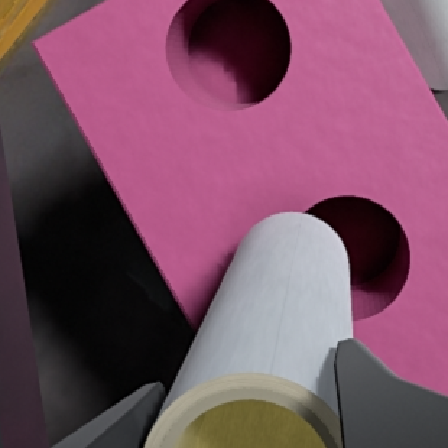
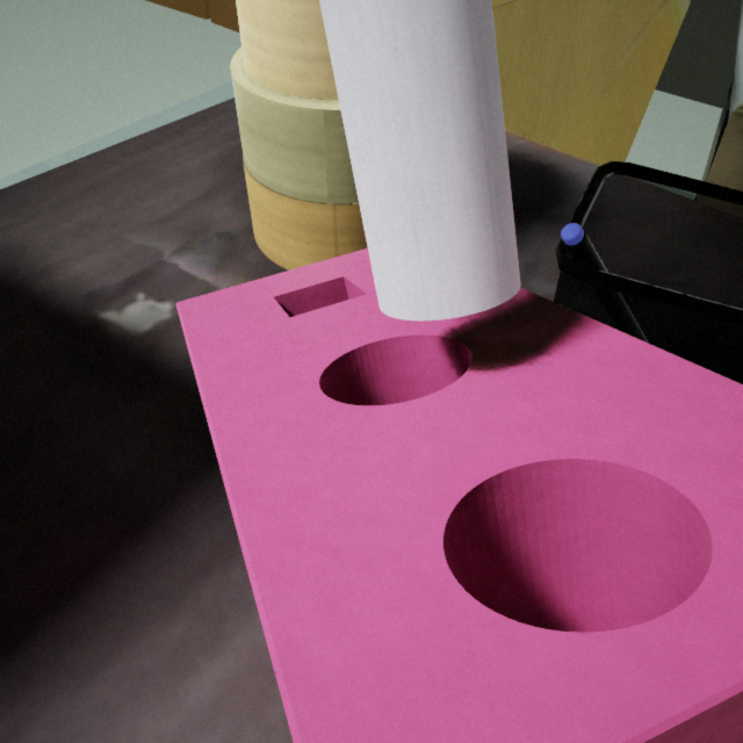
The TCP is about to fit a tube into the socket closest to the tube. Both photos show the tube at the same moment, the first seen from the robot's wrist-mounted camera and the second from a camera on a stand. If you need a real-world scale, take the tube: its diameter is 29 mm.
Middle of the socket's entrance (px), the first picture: [347, 258]
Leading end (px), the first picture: [291, 269]
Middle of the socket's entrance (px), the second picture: [394, 367]
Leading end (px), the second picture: [448, 293]
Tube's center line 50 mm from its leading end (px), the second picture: [408, 23]
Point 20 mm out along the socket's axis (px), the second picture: [377, 281]
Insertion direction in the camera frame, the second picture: [0.19, 0.89, 0.42]
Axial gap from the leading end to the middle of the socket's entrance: 16 mm
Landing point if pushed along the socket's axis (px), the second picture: [459, 362]
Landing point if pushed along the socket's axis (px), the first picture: [294, 255]

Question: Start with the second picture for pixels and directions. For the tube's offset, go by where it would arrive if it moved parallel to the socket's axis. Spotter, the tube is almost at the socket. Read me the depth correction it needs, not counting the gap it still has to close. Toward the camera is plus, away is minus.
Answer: -3 mm

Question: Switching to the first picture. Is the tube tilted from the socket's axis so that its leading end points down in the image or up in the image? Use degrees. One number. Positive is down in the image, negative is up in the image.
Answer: -0.9

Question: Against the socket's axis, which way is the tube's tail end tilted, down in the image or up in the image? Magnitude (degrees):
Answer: Down, 0.9 deg
